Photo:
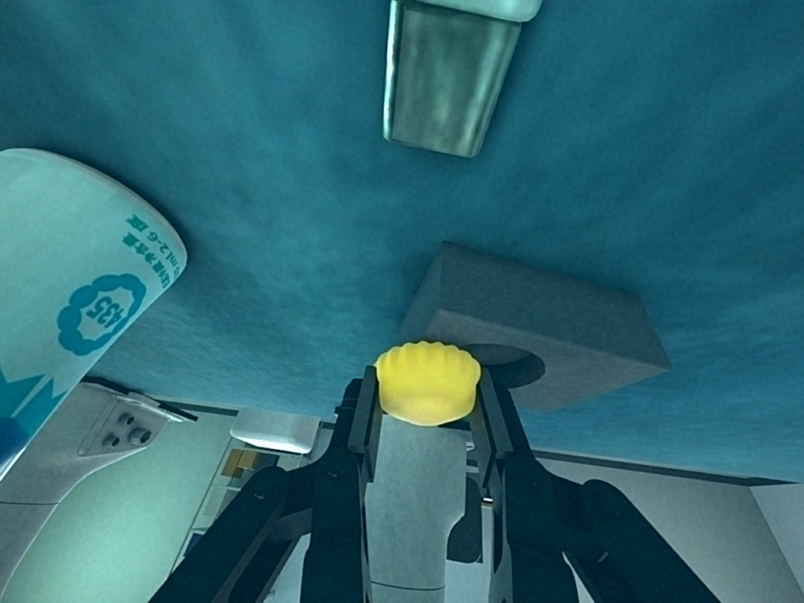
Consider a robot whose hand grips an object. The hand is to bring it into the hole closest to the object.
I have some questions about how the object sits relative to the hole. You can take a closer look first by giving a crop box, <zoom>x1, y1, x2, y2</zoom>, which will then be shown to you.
<zoom>250, 180, 660, 590</zoom>
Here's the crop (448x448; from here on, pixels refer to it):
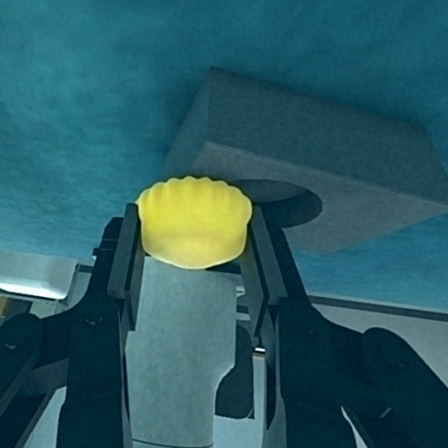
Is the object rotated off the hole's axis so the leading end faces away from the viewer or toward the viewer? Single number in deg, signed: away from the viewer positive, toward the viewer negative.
4.8
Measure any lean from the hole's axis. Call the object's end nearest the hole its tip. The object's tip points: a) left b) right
a
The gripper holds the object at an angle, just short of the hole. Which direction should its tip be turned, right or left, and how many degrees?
Right, 5.5 degrees
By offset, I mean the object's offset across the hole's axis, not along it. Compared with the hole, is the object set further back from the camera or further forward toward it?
Further forward
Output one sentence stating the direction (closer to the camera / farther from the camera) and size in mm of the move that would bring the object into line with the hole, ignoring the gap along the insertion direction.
Move it 5 mm farther from the camera.
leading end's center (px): (192,205)
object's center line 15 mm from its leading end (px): (192,241)
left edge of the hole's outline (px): (196,204)
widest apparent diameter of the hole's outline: 126 px
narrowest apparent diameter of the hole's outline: 51 px
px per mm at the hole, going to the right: 2.6
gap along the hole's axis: 3 mm
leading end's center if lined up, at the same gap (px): (256,214)
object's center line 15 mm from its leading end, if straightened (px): (189,242)
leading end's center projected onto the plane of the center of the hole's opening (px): (192,199)
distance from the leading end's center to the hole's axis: 26 mm
